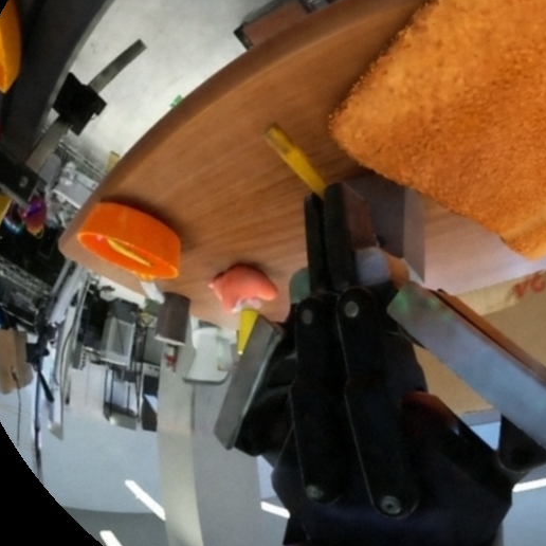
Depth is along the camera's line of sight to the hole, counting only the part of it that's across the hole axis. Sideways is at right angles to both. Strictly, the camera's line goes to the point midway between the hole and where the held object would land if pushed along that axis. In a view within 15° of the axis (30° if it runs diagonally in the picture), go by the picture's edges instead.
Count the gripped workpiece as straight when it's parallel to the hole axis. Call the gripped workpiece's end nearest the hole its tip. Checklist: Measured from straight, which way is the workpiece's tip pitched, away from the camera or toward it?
The tip is pitched 10° toward the camera.
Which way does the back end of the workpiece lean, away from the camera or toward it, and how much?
Away from the camera, 10 degrees.
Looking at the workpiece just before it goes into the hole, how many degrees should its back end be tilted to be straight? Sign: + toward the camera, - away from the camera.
+10°
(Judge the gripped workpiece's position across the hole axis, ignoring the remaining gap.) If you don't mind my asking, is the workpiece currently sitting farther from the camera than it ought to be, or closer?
closer
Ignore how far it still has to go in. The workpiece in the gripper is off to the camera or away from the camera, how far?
To the camera, 3 mm.
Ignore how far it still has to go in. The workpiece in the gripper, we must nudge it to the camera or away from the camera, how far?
Away from the camera, 3 mm.
